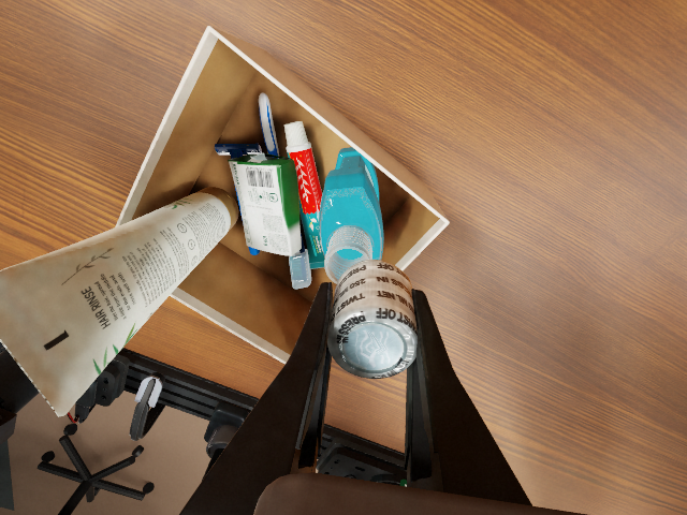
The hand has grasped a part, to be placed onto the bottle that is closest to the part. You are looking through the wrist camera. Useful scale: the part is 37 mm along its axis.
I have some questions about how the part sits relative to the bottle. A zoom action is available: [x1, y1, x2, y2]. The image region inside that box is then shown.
[300, 210, 490, 400]
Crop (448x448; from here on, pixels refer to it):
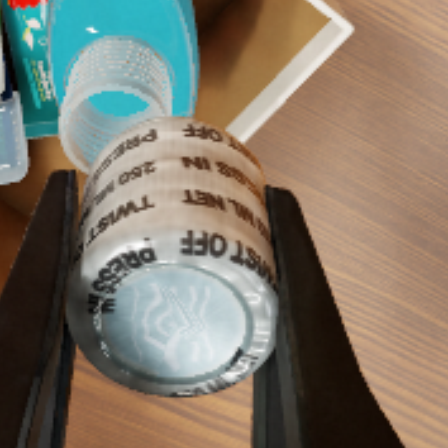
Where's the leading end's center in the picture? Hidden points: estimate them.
(175, 186)
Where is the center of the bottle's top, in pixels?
(114, 134)
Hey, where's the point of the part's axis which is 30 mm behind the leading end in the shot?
(172, 295)
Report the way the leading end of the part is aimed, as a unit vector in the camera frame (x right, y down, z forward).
[0.10, -0.45, 0.89]
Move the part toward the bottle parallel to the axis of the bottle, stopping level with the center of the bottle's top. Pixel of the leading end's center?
(173, 128)
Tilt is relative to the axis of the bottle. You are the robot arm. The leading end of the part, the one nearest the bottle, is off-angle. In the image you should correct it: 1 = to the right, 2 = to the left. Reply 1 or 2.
2
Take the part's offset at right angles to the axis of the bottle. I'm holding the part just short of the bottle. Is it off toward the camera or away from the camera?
It's off toward the camera.
